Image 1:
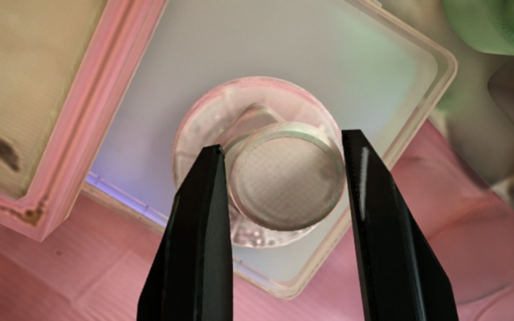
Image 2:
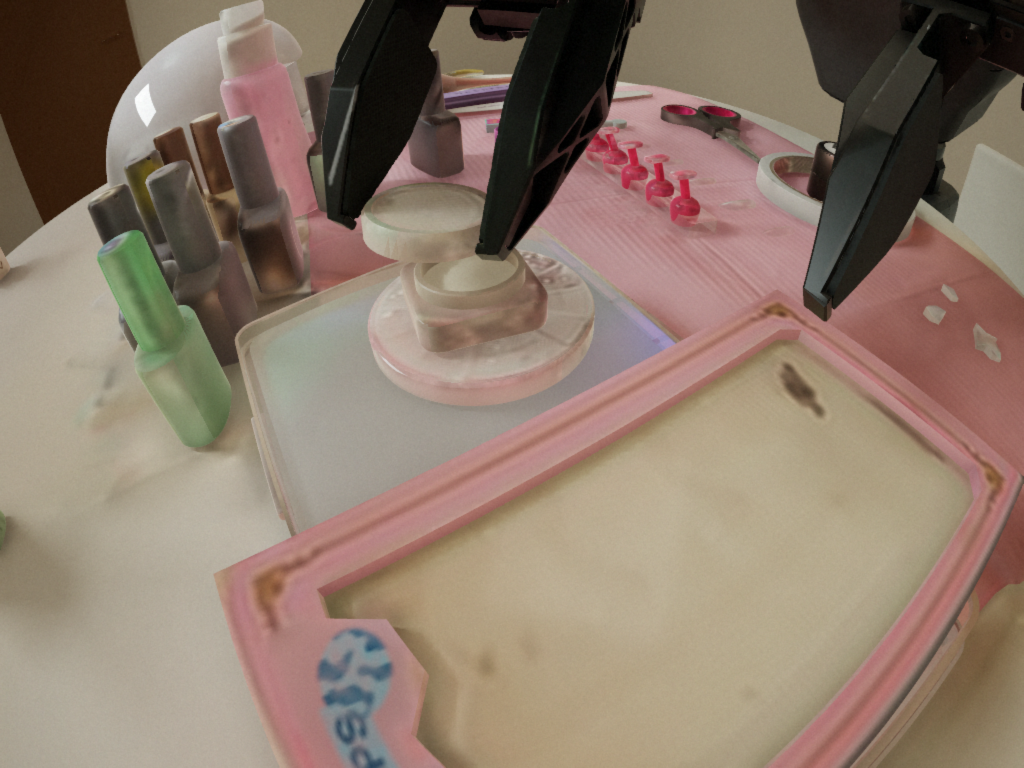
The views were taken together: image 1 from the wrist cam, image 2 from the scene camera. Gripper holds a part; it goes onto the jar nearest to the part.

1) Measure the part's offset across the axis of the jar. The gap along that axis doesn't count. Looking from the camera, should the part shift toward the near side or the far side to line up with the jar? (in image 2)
Near side
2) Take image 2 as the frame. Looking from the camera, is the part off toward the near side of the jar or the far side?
Far side
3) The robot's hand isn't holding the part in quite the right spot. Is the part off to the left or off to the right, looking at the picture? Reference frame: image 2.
It's off to the left.
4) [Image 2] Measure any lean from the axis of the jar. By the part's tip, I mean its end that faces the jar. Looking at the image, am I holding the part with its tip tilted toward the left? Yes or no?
Yes
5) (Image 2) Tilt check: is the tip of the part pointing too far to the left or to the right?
left
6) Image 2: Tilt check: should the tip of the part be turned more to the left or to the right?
right
